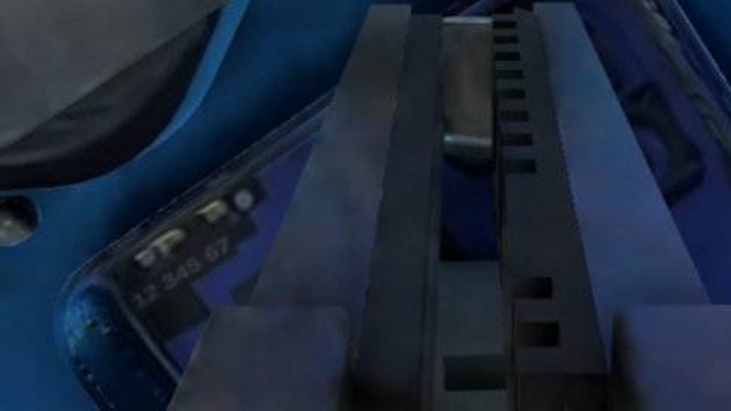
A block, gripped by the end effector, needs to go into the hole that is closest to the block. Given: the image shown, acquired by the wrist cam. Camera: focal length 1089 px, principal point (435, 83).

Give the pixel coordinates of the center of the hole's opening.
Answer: (499, 371)

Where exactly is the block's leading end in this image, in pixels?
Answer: (472, 153)

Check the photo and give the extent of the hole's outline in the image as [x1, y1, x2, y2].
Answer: [443, 353, 560, 391]

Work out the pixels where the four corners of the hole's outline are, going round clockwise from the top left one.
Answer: (443, 356), (551, 353), (560, 388), (443, 391)

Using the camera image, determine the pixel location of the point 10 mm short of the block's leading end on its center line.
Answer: (473, 47)

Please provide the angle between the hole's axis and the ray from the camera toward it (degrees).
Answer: 66

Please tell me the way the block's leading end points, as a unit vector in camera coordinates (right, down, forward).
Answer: [0.00, 0.99, 0.17]

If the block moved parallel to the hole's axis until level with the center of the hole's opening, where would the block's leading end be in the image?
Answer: (477, 355)

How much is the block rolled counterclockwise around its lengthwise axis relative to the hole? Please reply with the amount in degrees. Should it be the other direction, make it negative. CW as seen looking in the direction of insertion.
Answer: -11

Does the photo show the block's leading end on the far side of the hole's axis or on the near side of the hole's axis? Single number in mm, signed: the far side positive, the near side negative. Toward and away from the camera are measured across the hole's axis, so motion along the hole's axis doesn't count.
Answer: +3.7

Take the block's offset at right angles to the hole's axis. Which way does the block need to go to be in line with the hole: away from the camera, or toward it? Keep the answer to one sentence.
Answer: It needs to go toward the camera.

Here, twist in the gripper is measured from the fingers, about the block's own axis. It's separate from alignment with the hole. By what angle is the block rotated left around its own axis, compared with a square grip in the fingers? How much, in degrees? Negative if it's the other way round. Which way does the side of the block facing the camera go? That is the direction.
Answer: +10

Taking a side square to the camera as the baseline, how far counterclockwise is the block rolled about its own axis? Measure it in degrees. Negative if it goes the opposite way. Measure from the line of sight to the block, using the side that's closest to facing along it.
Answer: -9

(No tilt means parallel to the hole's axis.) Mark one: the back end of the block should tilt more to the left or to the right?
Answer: left

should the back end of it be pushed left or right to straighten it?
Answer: left

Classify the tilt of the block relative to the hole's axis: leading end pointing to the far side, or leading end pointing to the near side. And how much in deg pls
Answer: 1 deg to the far side

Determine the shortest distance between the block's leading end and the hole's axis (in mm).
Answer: 4.2
